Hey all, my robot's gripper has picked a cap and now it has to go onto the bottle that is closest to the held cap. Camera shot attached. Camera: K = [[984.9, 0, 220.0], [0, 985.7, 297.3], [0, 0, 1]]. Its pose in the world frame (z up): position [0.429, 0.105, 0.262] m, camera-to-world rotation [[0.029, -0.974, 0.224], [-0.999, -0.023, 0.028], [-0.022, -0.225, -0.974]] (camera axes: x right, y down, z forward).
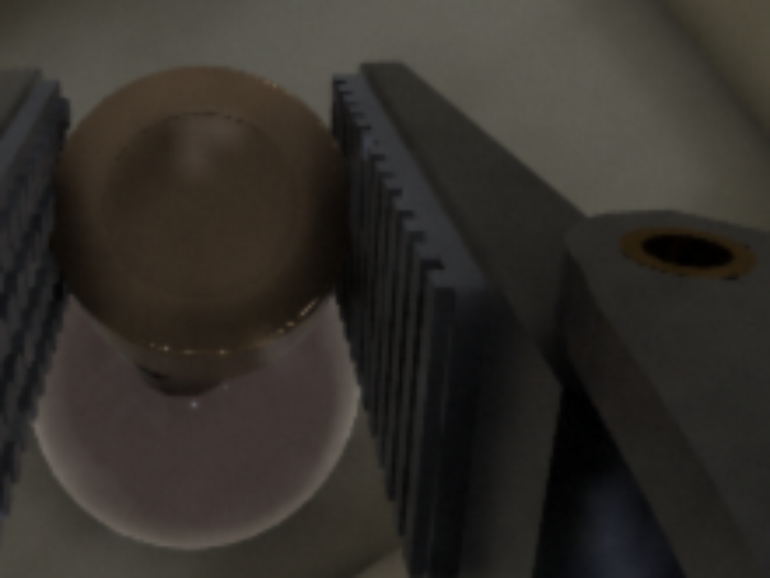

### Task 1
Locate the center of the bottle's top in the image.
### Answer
[174, 311]
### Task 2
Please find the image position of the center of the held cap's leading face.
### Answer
[203, 248]
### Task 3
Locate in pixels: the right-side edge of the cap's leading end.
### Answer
[339, 248]
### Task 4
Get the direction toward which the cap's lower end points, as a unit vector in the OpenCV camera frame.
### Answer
[0.00, 0.24, 0.97]
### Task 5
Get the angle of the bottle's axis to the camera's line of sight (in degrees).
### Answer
13°
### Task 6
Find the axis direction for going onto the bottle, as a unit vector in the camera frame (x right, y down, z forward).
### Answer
[0.02, 0.23, 0.97]
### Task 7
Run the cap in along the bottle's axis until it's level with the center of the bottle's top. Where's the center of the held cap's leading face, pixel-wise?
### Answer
[217, 345]
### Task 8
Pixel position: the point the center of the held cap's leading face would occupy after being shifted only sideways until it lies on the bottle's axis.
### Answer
[138, 197]
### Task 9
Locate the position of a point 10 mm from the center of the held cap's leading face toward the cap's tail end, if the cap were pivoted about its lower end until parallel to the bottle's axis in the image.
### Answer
[200, 220]
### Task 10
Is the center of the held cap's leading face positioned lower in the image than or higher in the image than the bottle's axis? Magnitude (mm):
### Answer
Lower, 5.9 mm
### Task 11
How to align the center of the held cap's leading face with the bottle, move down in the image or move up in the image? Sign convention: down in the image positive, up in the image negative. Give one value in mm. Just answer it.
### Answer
-5.9
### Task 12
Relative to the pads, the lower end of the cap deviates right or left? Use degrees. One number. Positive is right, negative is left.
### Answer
0
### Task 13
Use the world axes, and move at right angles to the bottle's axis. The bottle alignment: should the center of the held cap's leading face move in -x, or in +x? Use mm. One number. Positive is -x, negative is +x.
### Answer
-5.7
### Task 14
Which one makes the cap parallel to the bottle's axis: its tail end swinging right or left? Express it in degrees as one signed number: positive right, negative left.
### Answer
-1
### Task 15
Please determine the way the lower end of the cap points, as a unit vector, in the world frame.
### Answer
[-0.02, 0.02, -1.00]
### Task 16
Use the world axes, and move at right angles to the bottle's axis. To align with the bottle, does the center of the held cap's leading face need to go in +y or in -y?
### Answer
+y
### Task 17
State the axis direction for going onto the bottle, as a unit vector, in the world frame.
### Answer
[0.00, 0.00, -1.00]
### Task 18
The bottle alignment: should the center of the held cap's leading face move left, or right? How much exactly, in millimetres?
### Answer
Left, 7.2 mm
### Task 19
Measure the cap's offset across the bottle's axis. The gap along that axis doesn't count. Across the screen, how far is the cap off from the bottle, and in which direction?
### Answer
7.2 mm to the right
